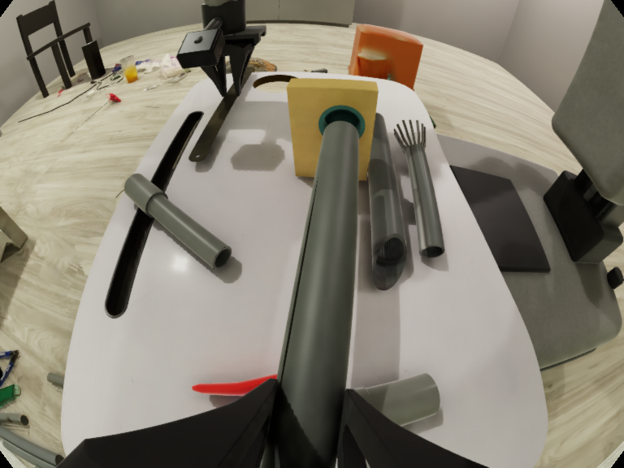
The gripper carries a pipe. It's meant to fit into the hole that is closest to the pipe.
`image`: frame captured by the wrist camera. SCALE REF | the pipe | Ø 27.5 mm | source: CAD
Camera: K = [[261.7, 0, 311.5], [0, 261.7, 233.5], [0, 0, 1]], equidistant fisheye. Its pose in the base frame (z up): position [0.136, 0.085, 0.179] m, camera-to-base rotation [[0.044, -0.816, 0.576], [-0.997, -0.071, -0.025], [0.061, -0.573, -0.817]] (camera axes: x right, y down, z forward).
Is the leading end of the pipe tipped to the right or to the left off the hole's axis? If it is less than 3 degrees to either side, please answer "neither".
neither
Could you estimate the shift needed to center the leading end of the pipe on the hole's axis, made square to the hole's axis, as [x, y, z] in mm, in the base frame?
[0.0, -0.1, -1.6]
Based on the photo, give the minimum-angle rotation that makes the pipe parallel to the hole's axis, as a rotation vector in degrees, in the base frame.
[0, -1, 1]
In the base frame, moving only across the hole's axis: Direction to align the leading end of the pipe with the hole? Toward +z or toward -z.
-z
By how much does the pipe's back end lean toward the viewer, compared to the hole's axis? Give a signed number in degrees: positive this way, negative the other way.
1
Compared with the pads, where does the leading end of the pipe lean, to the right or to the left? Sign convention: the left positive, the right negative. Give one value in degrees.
0
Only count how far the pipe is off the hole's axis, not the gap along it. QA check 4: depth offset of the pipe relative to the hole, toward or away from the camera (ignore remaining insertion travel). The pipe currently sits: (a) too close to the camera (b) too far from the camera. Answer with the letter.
a
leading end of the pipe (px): (341, 135)
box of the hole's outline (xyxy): [322, 109, 360, 141]
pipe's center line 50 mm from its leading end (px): (336, 176)
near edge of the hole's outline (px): (342, 109)
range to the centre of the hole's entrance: 22.5 cm
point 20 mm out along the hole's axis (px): (340, 138)
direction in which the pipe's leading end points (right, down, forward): [0.13, -0.79, 0.59]
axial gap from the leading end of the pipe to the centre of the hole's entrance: 18.7 mm
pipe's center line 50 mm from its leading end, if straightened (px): (338, 178)
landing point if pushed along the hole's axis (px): (341, 124)
